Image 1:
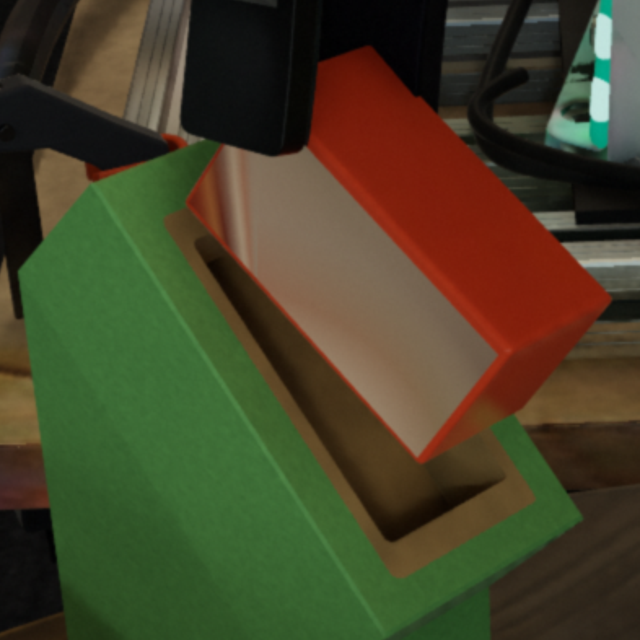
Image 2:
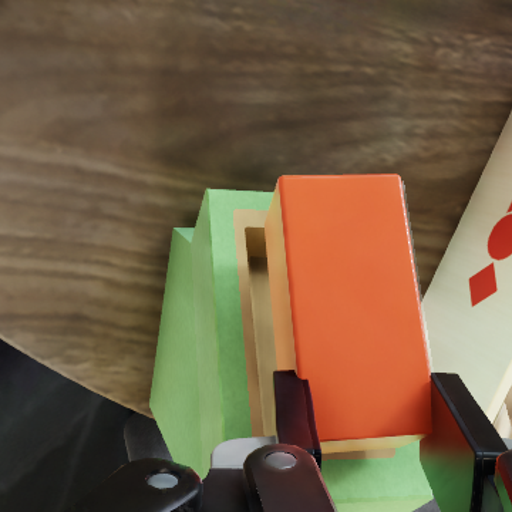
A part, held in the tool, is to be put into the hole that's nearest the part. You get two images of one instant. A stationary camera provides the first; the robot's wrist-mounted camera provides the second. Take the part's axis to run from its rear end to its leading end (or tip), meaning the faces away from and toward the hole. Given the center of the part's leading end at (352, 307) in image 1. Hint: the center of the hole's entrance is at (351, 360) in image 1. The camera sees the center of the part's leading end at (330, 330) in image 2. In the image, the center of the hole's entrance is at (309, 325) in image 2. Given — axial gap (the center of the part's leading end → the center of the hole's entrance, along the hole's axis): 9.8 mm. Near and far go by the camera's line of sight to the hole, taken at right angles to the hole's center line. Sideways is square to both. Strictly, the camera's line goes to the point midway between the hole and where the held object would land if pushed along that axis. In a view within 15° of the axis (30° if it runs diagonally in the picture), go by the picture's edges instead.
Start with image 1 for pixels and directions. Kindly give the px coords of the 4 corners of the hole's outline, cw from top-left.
(190, 241), (315, 188), (507, 477), (388, 545)
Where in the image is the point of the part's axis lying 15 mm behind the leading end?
(394, 248)
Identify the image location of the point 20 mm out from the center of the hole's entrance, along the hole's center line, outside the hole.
(412, 305)
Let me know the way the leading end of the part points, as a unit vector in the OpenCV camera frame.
[-0.42, 0.63, 0.66]
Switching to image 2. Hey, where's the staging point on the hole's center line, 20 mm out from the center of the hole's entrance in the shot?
(331, 290)
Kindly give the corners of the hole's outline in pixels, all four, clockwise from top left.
(244, 226), (347, 231), (381, 435), (264, 438)
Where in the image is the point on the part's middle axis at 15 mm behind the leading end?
(344, 315)
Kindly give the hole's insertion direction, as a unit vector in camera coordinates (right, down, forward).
[-0.23, 0.50, 0.84]
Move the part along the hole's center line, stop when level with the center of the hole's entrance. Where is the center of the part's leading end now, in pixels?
(319, 346)
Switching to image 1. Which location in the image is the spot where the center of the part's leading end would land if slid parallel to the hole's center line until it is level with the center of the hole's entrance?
(323, 334)
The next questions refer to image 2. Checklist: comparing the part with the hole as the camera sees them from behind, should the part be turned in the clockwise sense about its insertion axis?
Yes
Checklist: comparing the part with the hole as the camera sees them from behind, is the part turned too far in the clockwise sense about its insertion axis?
No
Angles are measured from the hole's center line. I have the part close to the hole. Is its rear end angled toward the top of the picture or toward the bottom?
Bottom
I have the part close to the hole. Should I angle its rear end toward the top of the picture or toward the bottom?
Top
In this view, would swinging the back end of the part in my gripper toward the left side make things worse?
Yes
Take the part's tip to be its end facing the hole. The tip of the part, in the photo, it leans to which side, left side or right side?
right
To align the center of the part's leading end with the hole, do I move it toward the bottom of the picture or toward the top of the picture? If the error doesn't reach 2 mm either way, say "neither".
Up
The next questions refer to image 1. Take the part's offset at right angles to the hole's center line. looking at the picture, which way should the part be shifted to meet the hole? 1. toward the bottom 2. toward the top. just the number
1
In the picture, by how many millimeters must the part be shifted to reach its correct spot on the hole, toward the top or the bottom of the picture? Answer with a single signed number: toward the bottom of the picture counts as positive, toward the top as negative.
+6.4 mm
